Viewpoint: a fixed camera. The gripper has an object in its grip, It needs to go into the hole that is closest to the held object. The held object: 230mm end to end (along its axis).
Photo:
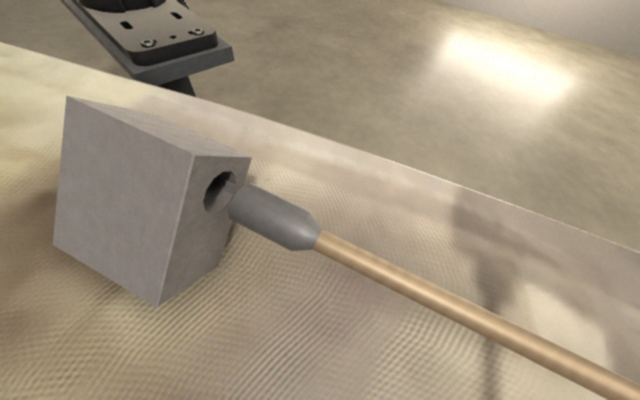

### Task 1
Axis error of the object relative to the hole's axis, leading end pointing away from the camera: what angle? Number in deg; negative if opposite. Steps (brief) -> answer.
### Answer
If it were straight, the object would be seen about 64° from end-on
It's seen about 64° from end-on
Its rear end leans 64 - 64 = 0°
Answer: 0
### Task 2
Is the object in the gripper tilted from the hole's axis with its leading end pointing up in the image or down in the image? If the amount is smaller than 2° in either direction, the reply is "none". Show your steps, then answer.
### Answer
Leading end at (242, 202)
50 mm back along its center line: (384, 272)
If it were straight, that would be at (385, 270)
The difference has a component of 2.2 px down in the image
At about 3.41 px/mm, that's 2.2 / 3.41 = 0.6 mm
Its rear end leans asin(0.6 / 50) = 1° that way, so its leading end points up in the image
Answer: none
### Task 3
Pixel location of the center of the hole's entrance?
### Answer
(221, 192)
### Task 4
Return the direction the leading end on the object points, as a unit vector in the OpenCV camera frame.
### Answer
[-0.89, -0.42, 0.16]
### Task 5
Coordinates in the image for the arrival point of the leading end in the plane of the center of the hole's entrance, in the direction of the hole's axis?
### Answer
(221, 192)
